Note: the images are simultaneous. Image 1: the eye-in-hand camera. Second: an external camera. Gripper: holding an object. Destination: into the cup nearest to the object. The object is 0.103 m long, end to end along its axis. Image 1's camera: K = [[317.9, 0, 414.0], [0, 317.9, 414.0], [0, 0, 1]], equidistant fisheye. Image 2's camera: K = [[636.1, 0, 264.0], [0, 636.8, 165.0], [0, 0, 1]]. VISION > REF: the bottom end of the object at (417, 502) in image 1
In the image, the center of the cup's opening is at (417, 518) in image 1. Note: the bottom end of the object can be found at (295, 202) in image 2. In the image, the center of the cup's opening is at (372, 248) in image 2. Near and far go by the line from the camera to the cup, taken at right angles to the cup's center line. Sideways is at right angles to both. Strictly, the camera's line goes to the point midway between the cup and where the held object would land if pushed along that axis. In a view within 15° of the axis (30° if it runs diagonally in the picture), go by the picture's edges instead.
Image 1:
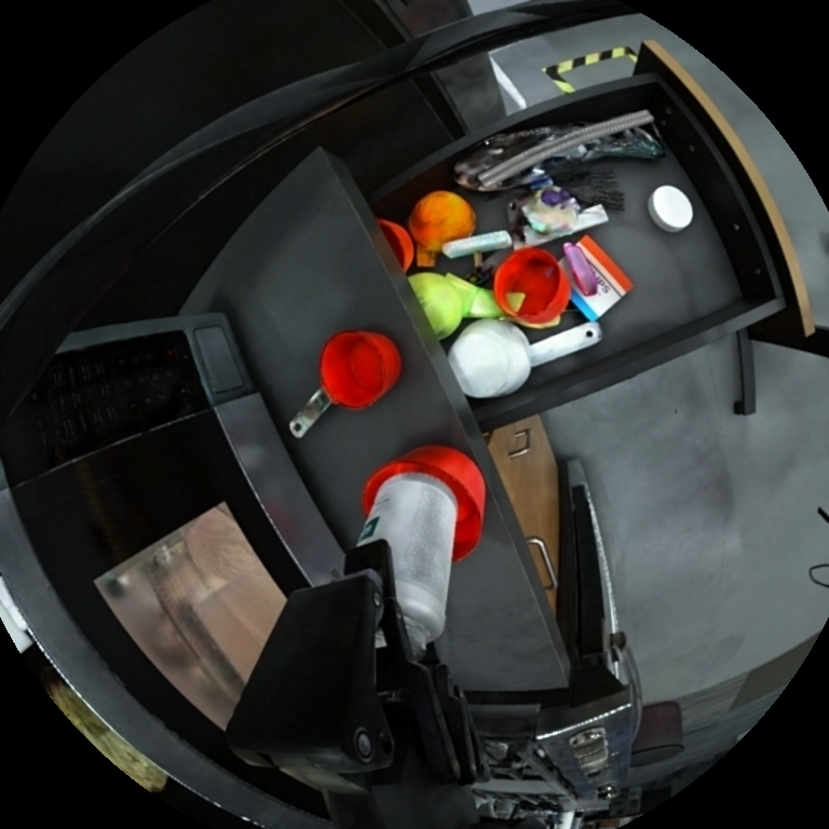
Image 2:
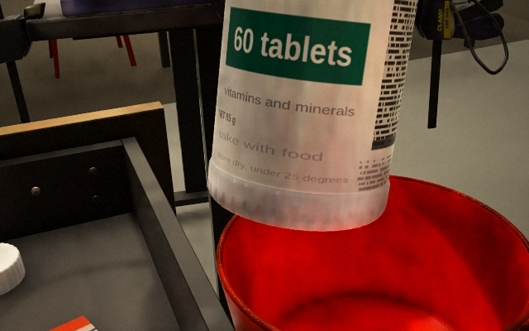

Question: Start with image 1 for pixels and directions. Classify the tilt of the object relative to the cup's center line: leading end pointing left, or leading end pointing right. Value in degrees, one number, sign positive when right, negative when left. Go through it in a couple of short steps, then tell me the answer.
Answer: Leading end at (417, 502)
50 mm back along its center line: (402, 560)
If it were straight, that would be at (382, 548)
The difference has a component of 23.3 px right
At about 1.86 px/mm, that's 23.3 / 1.86 = 12.5 mm
Its tail end leans asin(12.5 / 50) = 14° that way, so its leading end points left
Answer: -14
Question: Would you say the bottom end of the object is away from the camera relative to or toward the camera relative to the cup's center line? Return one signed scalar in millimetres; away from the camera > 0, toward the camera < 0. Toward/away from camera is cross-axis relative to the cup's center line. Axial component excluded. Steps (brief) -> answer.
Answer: Image 1: leading end at (417, 502), cup at (417, 518)
Image 2: leading end at (295, 202), cup at (372, 248)
Let g be the gap along the axis, d the offset away from image 1's camera, and s the offset to the right in image 1
s ≈ -6.6 mm
In image 1 it looks -8.7 mm out along the axis: 0.66 g + 0.75 d + 0.02 s = -8.7
In image 2 it looks 12.3 mm out along the axis: 0.83 g - 0.23 d + 0.51 s = 12.3
Solving: g = 12.6 mm, d = -22.5 mm
Answer: -22.5
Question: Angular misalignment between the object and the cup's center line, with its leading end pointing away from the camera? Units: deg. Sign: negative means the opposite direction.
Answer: -1
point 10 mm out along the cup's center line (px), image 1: (412, 525)
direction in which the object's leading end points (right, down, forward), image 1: [0.17, -0.42, 0.89]
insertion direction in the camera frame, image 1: [0.38, -0.28, 0.88]
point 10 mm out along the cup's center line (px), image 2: (373, 219)
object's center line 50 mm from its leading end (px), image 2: (316, 32)
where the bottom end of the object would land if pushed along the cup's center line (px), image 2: (296, 237)
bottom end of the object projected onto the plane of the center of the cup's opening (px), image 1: (424, 492)
